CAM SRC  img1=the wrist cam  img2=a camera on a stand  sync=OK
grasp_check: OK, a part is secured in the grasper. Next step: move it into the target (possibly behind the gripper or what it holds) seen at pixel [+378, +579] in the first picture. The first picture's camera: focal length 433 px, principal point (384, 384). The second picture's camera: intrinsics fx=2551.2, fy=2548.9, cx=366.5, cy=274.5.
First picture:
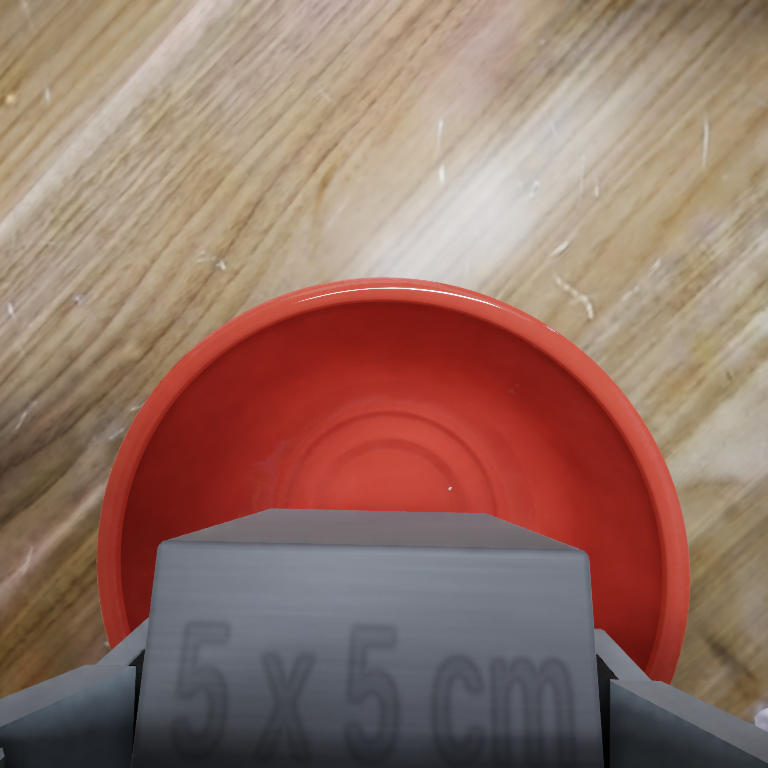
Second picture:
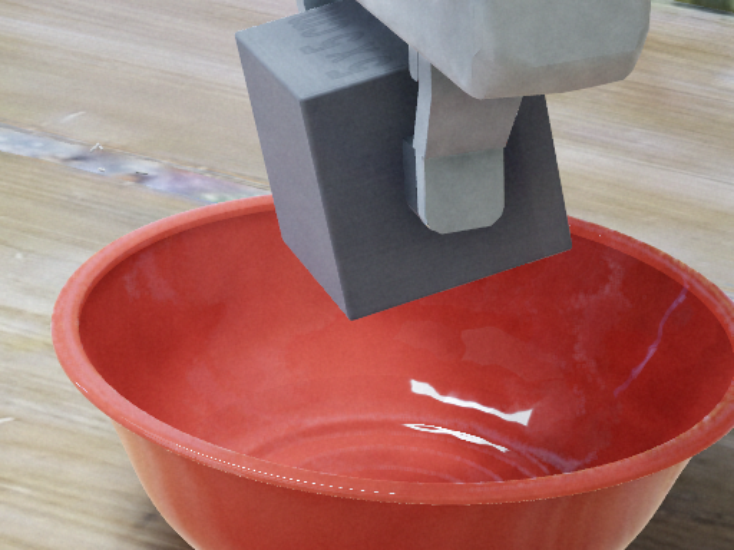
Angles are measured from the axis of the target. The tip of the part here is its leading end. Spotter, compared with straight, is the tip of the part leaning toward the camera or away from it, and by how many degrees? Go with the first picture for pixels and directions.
Away from the camera, 14°
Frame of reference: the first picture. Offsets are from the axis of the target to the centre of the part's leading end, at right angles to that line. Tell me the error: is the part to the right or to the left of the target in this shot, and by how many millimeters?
To the right, 1.3 millimeters
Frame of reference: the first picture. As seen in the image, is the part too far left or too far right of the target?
Too far right
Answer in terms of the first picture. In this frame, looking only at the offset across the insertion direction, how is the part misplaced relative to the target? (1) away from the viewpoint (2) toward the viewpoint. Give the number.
1
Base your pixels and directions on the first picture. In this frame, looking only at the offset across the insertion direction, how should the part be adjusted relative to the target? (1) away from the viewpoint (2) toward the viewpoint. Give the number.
2
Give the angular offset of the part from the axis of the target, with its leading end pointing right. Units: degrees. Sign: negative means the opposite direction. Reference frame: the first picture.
-2
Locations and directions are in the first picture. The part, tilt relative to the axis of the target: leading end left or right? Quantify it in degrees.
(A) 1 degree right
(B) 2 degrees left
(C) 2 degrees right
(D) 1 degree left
B
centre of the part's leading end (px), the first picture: (375, 630)
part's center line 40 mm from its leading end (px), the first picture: (370, 731)
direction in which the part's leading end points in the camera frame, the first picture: [0.00, 0.20, 0.98]
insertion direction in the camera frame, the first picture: [0.07, -0.04, 1.00]
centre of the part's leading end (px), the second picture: (423, 245)
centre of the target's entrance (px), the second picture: (407, 320)
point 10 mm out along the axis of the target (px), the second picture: (410, 281)
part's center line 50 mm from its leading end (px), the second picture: (381, 43)
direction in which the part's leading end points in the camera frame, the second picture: [0.20, 0.89, 0.42]
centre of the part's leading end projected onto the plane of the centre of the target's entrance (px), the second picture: (418, 317)
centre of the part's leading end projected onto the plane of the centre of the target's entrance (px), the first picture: (381, 589)
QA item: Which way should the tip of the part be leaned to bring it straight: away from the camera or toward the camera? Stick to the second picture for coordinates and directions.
The tip should be leaned 2° toward the camera.
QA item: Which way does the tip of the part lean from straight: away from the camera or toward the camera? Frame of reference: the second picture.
The tip leans 2° away from the camera.
